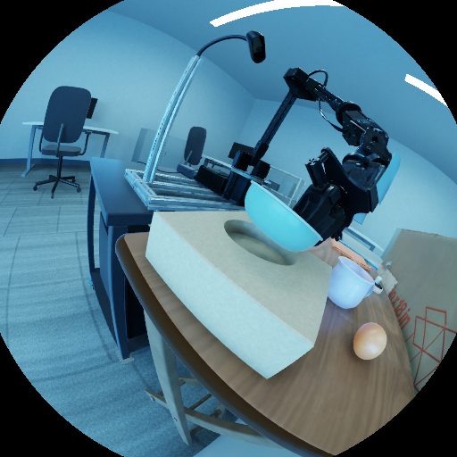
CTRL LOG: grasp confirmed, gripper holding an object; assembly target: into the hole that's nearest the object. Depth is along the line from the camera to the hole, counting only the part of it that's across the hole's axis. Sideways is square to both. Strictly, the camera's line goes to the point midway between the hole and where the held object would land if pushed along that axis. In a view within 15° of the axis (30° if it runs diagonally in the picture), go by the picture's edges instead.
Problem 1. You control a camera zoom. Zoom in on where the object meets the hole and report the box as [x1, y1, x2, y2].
[170, 140, 340, 310]
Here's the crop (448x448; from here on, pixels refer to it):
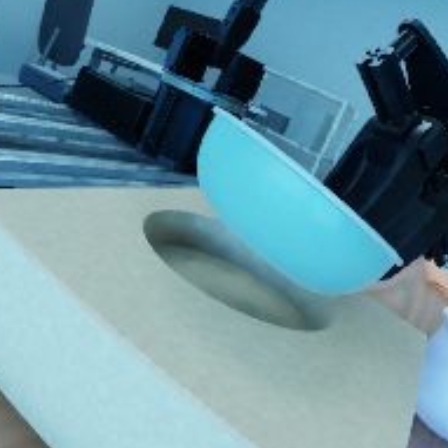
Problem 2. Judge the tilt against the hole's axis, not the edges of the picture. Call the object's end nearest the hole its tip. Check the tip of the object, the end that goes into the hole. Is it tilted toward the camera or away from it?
Toward the camera
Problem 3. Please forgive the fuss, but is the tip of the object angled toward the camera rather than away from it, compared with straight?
Yes
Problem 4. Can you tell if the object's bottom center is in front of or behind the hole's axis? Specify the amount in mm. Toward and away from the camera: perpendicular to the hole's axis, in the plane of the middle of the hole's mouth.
Can't tell exactly from this view: somewhere between 8 mm in front and 2 mm behind. A closer look or another angle would help.
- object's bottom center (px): [260, 244]
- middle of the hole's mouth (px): [244, 263]
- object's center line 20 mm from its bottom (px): [302, 192]
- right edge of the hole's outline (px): [337, 313]
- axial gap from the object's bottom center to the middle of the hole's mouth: 9 mm
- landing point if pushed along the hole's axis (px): [248, 268]
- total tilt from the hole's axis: 15 degrees
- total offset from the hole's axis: 4 mm
